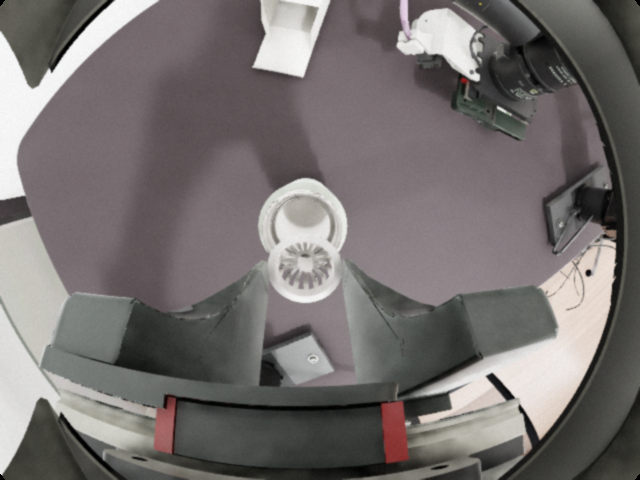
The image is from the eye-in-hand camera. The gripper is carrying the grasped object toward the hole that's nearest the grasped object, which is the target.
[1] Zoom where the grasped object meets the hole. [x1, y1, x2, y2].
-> [200, 160, 410, 370]
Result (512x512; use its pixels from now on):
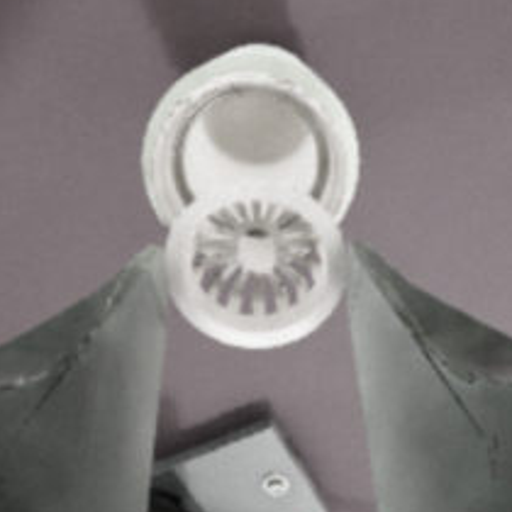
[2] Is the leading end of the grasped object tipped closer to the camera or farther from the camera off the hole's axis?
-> Closer
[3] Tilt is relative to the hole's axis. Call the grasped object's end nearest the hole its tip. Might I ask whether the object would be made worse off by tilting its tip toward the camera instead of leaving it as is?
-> Yes
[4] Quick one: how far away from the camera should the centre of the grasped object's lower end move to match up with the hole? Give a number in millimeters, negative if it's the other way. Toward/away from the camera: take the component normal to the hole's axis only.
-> -15.6
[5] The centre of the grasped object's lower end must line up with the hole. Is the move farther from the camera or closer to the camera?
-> Closer
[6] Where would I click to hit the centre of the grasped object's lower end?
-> [257, 241]
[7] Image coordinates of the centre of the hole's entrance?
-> [248, 177]
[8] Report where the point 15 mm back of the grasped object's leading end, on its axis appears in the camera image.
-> [255, 265]
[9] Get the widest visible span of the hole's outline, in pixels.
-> 188 px
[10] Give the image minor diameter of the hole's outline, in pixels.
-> 182 px
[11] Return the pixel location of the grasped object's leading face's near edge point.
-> [262, 183]
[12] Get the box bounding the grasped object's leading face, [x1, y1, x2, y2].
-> [197, 183, 317, 295]
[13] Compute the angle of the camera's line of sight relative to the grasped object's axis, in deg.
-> 22°
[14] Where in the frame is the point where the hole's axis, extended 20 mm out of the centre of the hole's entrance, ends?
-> [245, 196]
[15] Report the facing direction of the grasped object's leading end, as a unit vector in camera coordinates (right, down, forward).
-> [-0.03, -0.31, 0.95]
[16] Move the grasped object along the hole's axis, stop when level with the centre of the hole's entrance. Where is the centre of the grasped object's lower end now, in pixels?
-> [257, 237]
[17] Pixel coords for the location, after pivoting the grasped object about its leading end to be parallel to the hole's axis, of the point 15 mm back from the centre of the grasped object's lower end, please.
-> [256, 261]
